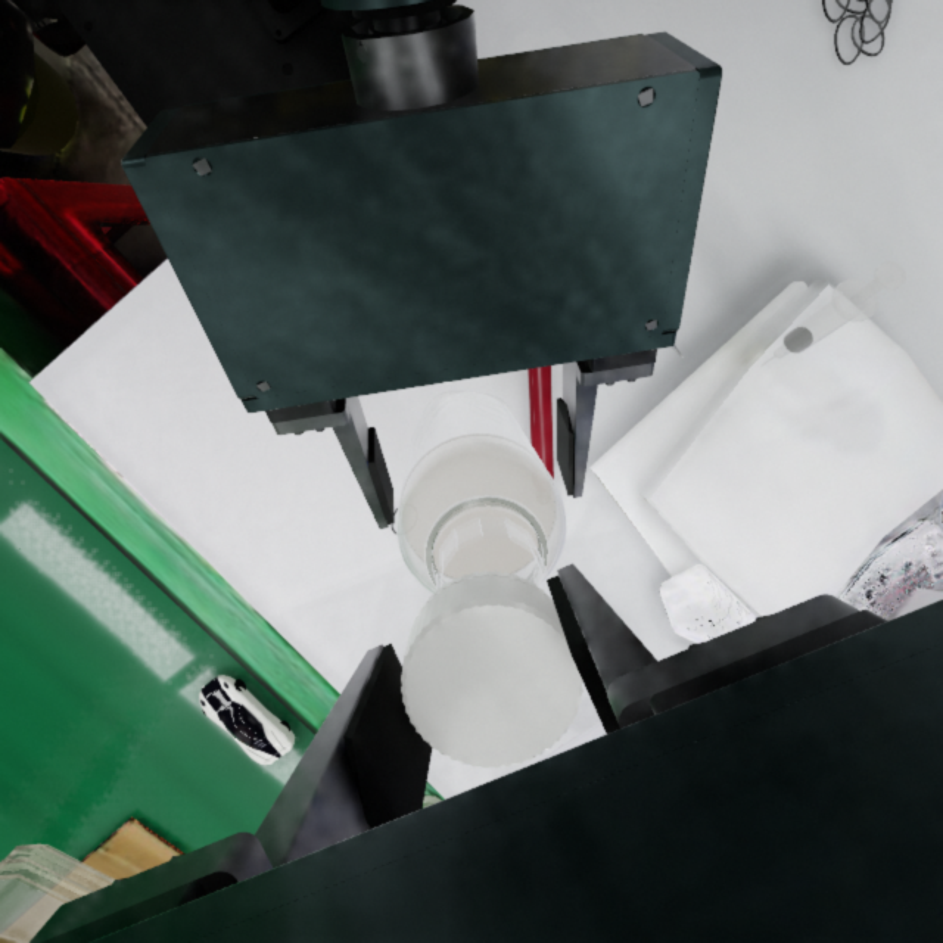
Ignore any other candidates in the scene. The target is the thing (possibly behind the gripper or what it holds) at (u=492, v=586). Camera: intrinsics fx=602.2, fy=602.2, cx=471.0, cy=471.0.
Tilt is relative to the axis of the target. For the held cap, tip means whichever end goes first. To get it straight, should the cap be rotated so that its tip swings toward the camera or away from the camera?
Toward the camera
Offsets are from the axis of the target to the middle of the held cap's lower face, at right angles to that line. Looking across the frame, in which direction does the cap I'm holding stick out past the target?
To the left.
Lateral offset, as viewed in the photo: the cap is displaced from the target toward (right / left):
Left
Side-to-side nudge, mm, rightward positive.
3.3 mm
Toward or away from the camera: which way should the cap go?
Away from the camera
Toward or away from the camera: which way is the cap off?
Toward the camera
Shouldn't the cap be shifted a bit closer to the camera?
No
